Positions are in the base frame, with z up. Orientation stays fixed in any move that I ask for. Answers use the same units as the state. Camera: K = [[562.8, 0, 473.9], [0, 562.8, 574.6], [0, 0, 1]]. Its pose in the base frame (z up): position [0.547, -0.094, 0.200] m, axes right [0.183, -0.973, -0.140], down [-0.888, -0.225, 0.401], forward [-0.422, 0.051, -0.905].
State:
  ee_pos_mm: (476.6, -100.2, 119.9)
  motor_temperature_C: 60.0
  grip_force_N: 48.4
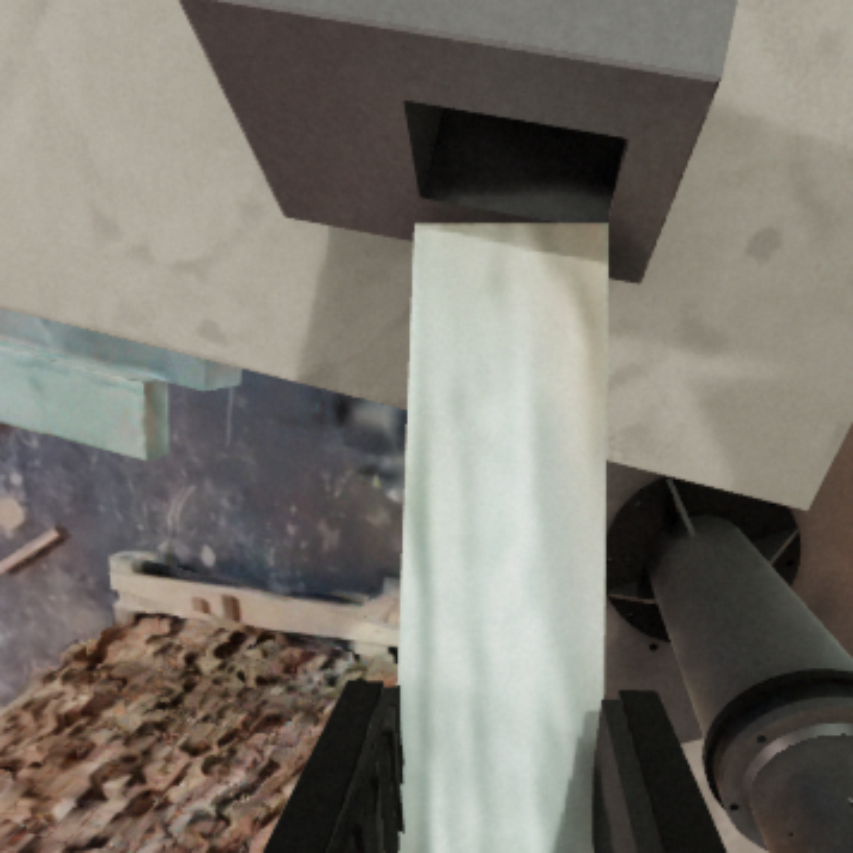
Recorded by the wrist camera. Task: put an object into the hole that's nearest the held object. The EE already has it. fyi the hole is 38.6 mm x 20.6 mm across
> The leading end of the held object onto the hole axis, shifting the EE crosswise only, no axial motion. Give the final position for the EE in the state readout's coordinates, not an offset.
(485.3, -99.1, 133.8)
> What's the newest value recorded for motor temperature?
60.0 C
